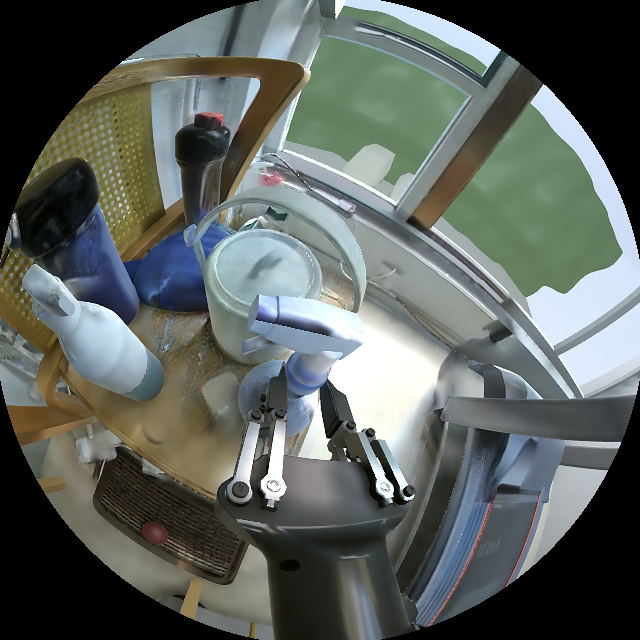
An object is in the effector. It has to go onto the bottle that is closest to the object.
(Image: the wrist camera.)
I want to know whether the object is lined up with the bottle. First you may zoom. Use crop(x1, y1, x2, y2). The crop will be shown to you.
crop(240, 290, 380, 430)
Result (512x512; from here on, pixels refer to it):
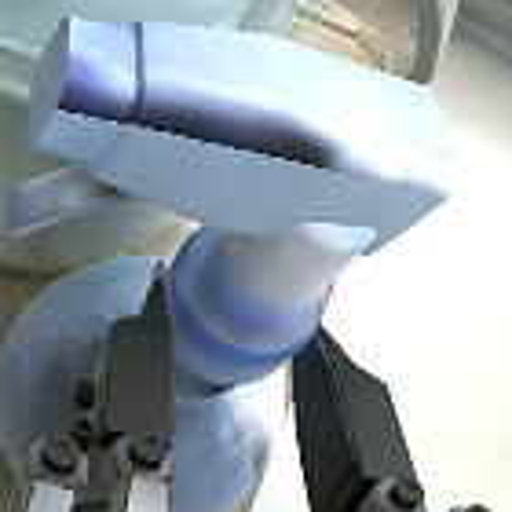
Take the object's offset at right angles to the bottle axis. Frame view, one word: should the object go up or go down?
down
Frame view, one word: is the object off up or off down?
up
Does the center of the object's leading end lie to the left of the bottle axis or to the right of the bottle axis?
Right
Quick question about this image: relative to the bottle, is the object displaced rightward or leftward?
It's displaced rightward.
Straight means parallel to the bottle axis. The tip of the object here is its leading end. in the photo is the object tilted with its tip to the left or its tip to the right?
left
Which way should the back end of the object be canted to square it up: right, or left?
It should be canted left.
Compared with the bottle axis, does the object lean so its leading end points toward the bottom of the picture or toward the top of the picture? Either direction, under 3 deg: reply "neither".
Down
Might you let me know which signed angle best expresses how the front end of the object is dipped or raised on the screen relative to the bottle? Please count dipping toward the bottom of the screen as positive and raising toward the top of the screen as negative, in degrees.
+10.9°
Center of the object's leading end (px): (225, 315)
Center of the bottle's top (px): (196, 342)
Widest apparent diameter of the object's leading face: 148 px
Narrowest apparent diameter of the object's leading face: 124 px
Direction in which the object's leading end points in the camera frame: [-0.40, 0.60, 0.69]
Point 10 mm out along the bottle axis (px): (206, 332)
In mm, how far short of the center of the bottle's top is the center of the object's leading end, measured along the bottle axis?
Hard to tell at this size: about 0 to 17 mm. A closer look would help.
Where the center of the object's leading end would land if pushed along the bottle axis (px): (220, 321)
